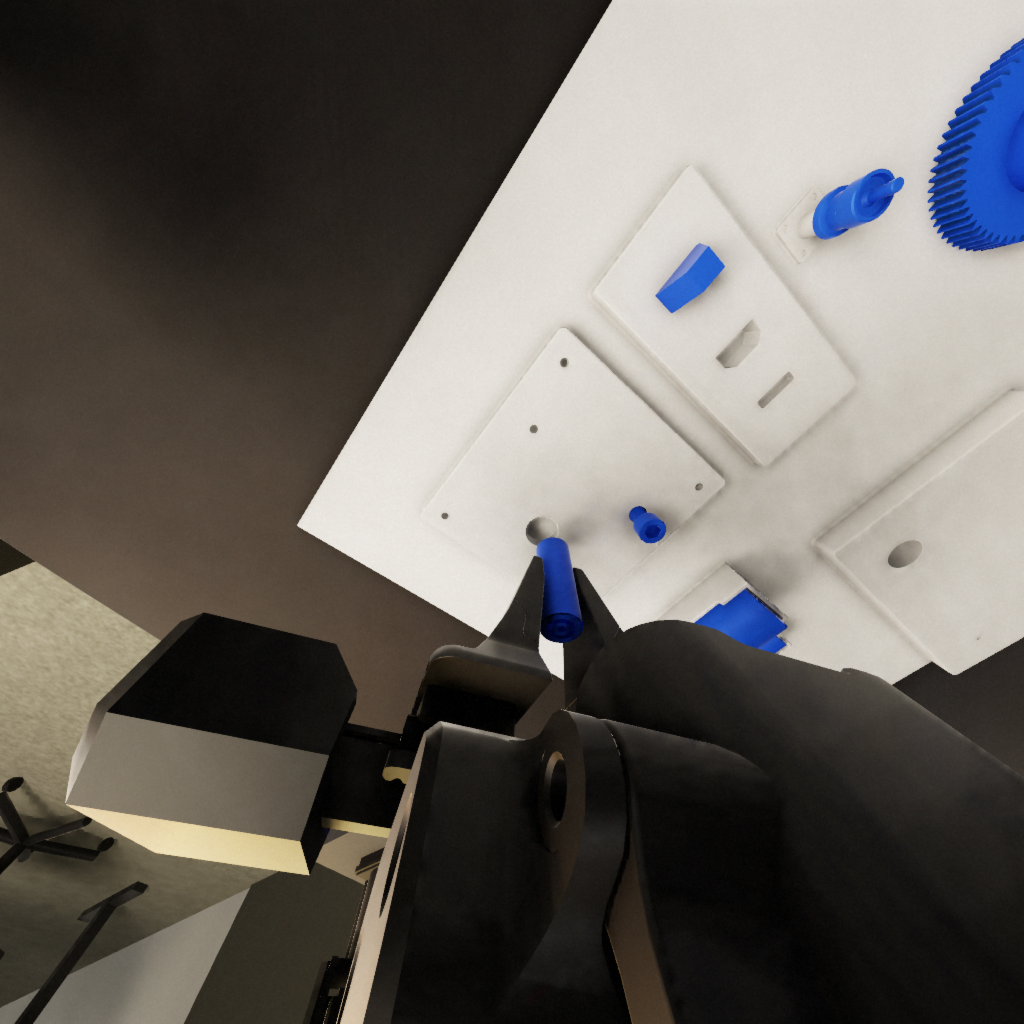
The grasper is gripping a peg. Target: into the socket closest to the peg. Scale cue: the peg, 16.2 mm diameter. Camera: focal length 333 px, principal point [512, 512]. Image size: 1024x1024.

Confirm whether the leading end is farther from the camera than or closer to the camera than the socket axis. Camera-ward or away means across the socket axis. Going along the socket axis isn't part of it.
farther
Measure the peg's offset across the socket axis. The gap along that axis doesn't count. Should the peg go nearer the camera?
Yes
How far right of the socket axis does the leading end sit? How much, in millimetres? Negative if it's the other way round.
+3
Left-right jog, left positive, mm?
3 mm
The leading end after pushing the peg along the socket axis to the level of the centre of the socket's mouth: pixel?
[549, 539]
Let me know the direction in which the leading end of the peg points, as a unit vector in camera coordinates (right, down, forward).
[0.04, -0.50, 0.86]
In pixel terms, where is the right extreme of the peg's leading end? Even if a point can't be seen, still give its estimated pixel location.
[568, 547]
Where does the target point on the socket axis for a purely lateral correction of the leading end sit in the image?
[544, 542]
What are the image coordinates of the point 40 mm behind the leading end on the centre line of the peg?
[559, 611]
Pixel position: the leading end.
[552, 550]
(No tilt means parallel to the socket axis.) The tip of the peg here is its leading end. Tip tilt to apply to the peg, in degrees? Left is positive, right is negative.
+5°
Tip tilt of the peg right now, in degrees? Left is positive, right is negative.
-5°
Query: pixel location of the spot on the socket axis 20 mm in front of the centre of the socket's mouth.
[546, 551]
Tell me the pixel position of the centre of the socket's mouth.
[542, 531]
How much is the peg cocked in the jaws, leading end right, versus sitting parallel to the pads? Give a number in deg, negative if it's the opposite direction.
0
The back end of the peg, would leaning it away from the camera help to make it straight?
No
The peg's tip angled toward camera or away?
toward
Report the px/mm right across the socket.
1.9
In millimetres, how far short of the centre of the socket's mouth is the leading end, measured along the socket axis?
11 mm
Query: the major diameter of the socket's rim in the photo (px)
33 px
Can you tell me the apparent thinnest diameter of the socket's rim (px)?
29 px
